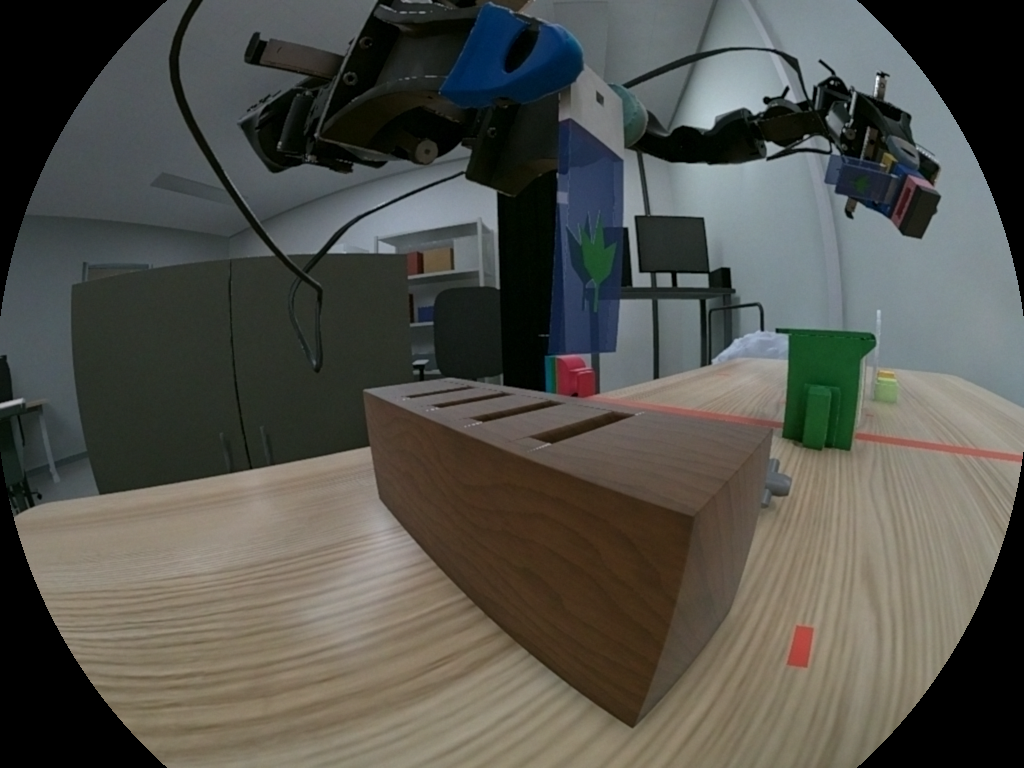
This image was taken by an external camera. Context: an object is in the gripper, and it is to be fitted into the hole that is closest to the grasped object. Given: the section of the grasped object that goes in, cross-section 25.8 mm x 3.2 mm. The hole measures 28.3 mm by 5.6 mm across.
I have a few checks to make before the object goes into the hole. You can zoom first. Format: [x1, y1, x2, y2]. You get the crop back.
[310, 80, 840, 610]
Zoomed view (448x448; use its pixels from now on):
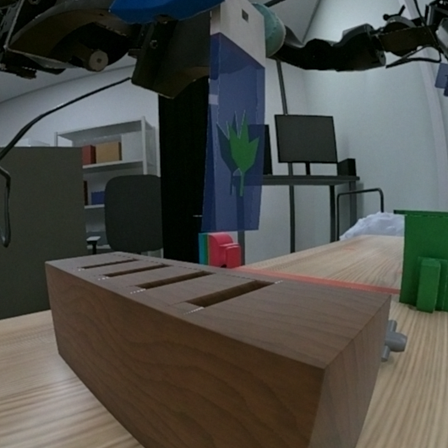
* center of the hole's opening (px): [234, 291]
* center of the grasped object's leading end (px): [233, 230]
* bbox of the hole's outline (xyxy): [185, 280, 274, 306]
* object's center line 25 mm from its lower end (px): [238, 142]
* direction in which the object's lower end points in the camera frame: [-0.06, 0.98, 0.19]
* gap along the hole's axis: 1.58 cm
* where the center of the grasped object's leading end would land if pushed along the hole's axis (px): [234, 285]
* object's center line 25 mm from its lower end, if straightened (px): [229, 142]
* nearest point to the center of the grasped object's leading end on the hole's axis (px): [233, 232]
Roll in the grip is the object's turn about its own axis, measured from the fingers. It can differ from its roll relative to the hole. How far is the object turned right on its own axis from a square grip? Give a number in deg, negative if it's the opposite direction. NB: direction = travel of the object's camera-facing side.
0
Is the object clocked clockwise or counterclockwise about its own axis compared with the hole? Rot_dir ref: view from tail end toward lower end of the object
counterclockwise
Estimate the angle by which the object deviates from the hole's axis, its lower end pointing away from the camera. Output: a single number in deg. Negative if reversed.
1
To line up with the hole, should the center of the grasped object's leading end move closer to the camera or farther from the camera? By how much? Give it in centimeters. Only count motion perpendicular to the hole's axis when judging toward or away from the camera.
0.65 cm closer
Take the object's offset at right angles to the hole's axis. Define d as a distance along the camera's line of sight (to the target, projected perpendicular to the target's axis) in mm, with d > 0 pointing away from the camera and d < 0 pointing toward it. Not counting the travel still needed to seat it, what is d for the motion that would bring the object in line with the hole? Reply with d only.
-6.5
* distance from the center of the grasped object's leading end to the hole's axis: 0.65 cm
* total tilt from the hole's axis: 7 degrees
